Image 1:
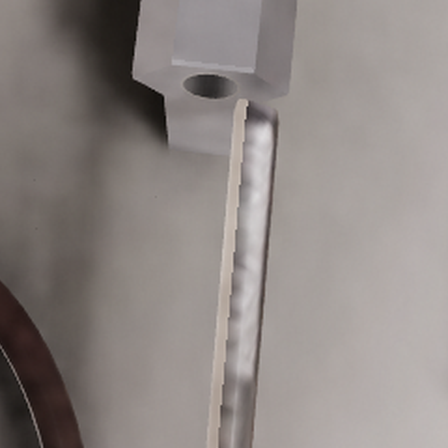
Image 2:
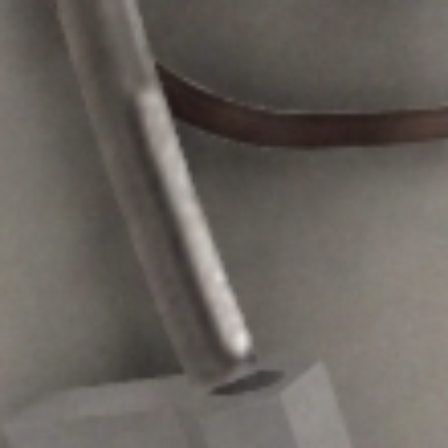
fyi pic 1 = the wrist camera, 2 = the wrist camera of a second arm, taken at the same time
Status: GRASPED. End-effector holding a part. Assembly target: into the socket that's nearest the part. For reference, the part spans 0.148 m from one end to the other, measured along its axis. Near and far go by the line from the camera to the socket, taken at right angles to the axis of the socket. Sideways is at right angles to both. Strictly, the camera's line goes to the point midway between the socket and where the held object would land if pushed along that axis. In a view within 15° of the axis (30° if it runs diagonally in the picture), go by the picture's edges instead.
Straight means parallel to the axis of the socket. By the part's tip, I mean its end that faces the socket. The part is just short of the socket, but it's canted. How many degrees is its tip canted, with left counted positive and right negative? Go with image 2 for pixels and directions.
-4.1°

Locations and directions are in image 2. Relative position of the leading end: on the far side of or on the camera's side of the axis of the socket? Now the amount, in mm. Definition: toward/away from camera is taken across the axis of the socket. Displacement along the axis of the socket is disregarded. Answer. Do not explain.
Camera's side, 6 mm

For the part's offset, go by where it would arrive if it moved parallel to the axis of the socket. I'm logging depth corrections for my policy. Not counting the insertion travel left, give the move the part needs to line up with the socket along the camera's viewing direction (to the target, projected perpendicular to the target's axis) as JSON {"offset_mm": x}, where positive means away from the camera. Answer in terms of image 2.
{"offset_mm": 6}
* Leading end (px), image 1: (256, 99)
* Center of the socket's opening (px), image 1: (210, 86)
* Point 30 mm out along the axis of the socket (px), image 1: (185, 323)
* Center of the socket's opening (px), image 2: (244, 382)
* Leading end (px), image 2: (229, 388)
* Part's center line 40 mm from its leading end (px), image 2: (108, 48)
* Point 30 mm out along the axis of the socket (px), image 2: (172, 135)
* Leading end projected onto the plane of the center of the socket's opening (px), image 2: (234, 402)
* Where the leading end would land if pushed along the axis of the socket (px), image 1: (258, 87)
